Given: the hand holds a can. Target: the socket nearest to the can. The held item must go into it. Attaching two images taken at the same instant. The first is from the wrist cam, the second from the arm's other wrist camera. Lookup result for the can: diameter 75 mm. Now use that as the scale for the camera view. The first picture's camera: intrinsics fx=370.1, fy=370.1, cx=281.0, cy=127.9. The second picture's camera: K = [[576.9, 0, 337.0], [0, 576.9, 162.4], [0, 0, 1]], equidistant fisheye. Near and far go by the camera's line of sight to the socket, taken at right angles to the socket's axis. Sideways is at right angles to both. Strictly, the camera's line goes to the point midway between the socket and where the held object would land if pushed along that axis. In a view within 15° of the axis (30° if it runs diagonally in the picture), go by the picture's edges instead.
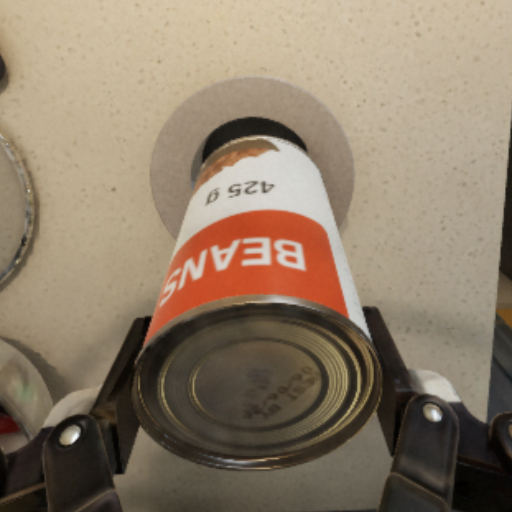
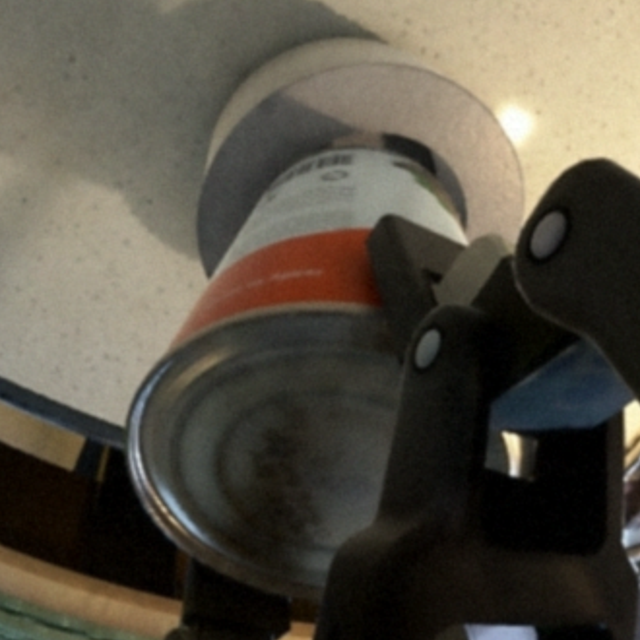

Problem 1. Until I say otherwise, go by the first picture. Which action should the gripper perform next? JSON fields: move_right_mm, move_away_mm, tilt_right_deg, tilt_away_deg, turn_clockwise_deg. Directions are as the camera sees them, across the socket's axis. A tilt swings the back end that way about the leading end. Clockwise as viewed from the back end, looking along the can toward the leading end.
{"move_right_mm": -4.8, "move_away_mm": -5.5, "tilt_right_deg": -2, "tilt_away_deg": -13, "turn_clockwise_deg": 0}
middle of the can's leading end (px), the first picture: (260, 195)
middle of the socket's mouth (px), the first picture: (253, 178)
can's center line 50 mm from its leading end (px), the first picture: (259, 254)
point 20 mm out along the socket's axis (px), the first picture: (252, 189)
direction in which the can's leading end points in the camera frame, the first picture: [-0.05, -0.37, 0.93]
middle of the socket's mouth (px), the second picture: (369, 232)
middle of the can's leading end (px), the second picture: (355, 251)
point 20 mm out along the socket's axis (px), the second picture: (380, 258)
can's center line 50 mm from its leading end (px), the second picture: (348, 323)
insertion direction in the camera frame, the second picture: [-0.14, -0.33, 0.93]
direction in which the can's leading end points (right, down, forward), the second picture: [0.06, -0.24, 0.97]
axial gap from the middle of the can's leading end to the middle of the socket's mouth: 12.5 mm
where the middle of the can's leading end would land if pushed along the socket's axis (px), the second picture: (349, 235)
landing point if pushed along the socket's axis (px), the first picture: (260, 188)
